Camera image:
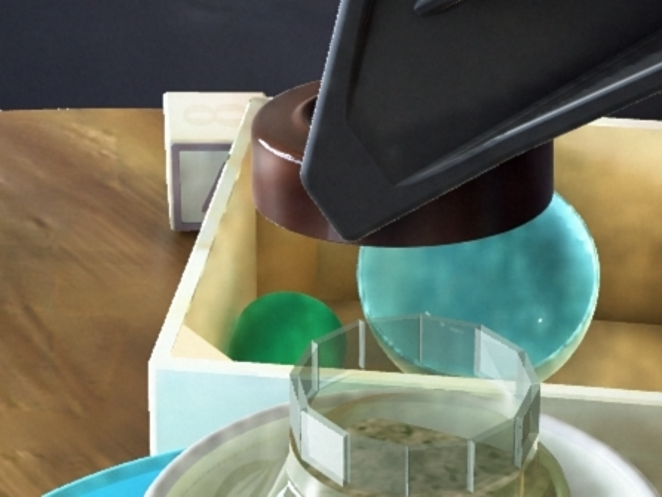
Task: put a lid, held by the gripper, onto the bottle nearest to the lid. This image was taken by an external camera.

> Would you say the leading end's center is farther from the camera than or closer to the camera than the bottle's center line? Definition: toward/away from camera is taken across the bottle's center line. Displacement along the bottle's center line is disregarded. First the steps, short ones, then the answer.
Leading end at (402, 192), bottle at (414, 378)
Gap along the axis ≈ 34.5 mm
Pushed straight on, it lands at (399, 387)
Its miss has a component of 9.3 px closer to the camera
Scale that way ≈ 3.52 px/mm
Offset = 9.3 / 3.52 = 2.6 mm
Final answer: Closer
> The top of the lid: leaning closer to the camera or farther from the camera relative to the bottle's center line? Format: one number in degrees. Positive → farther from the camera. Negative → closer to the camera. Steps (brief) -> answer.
If it were straight, the lid would be seen about 61° from end-on
It's seen about 69° from end-on
Its top leans 69 - 61 = 8° farther from the camera, so its leading end points closer to the camera
Final answer: 8
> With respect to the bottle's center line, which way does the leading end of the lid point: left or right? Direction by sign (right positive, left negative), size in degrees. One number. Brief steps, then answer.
Leading end at (402, 192)
10 mm back along its center line: (401, 129)
If it were straight, that would be at (403, 132)
The difference has a component of 1.5 px left
At about 6.81 px/mm, that's 1.5 / 6.81 = 0.2 mm
Its top leans asin(0.2 / 10) = 1° that way, so its leading end points right
Final answer: 1
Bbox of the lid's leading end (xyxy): [251, 142, 552, 248]
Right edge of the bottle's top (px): (540, 381)
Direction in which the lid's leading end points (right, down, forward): [0.03, 0.94, 0.34]
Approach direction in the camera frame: [0.02, 0.88, 0.47]
